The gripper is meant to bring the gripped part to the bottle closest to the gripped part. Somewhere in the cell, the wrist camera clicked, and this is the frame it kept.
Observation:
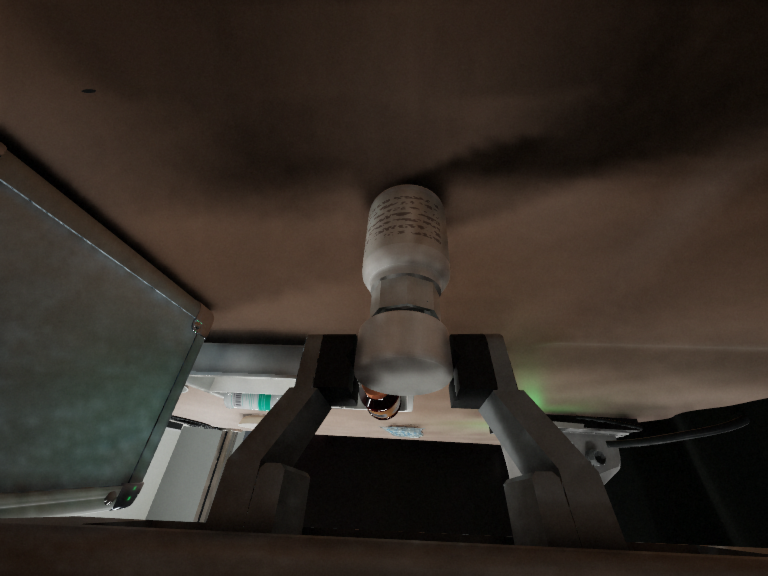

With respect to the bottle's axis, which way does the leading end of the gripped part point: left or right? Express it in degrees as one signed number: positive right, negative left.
-1

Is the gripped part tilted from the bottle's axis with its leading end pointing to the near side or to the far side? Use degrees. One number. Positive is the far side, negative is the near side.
9

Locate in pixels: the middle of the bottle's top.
(405, 321)

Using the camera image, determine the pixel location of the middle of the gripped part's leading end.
(403, 336)

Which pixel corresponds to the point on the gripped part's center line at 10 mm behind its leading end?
(402, 364)

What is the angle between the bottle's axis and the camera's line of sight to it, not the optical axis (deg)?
64

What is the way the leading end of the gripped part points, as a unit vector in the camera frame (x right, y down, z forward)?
[0.05, -0.74, 0.67]

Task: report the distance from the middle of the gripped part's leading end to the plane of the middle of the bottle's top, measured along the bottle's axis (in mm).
5.6

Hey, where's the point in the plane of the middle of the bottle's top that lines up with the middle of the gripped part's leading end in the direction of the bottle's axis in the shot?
(403, 321)
